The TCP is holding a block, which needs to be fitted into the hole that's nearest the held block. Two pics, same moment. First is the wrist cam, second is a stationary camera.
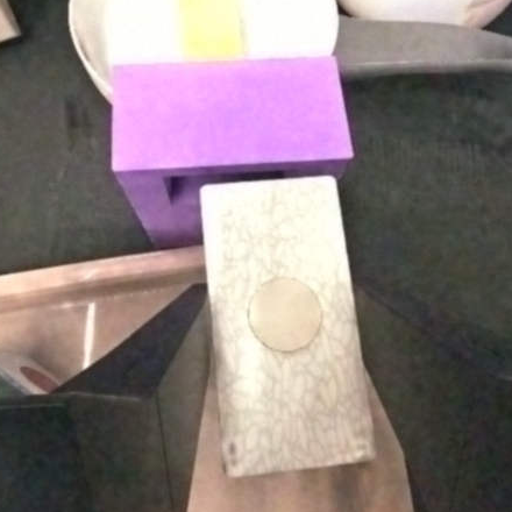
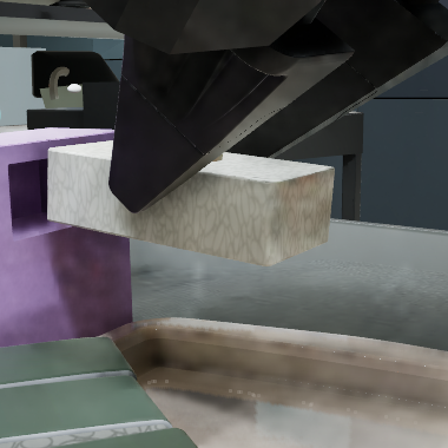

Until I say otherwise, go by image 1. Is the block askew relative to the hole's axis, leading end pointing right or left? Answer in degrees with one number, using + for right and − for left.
-1
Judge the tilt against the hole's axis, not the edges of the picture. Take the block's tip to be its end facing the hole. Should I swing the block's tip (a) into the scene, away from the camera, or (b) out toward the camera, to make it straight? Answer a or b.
a
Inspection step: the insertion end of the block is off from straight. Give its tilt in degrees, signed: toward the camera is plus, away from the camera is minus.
5°
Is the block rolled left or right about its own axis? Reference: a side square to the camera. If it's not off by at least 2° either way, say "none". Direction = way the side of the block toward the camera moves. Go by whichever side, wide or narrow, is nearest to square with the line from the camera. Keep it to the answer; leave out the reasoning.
Right
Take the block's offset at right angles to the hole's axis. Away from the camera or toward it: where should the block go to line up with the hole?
Away from it
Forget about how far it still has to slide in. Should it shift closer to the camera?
No
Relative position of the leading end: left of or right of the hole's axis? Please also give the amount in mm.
Right, 9.7 mm
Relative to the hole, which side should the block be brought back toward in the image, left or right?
Left
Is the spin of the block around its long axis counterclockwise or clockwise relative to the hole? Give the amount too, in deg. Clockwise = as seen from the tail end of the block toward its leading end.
Clockwise, 1°
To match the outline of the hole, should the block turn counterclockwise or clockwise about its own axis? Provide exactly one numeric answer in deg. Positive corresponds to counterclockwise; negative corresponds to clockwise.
+1
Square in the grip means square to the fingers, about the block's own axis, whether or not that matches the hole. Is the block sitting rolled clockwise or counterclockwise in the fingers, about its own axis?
Clockwise
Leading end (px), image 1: (263,191)
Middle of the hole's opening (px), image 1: (230,188)
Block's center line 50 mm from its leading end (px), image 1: (284,372)
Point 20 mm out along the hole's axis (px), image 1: (235,253)
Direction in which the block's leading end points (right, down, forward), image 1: [-0.09, -0.97, 0.21]
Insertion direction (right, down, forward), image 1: [-0.08, -0.95, 0.29]
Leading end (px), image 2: (87,177)
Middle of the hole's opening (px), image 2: (58,193)
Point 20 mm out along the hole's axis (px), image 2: (111,198)
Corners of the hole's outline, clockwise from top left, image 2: (7,164), (98,150), (101,219), (13,241)
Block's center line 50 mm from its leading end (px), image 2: (234,202)
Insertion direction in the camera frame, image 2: [-0.83, -0.09, 0.55]
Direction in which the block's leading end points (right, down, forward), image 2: [-0.84, -0.17, 0.52]
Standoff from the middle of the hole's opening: 3.1 mm
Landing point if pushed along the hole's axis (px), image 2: (79,176)
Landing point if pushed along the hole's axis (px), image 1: (262,181)
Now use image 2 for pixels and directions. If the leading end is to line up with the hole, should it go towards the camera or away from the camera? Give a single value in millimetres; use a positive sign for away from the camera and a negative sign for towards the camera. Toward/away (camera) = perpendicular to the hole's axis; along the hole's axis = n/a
-8.5
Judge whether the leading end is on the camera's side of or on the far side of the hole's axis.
Far side
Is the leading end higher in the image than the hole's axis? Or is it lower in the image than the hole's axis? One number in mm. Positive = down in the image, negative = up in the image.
-5.4
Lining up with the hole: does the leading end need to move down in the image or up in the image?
Down
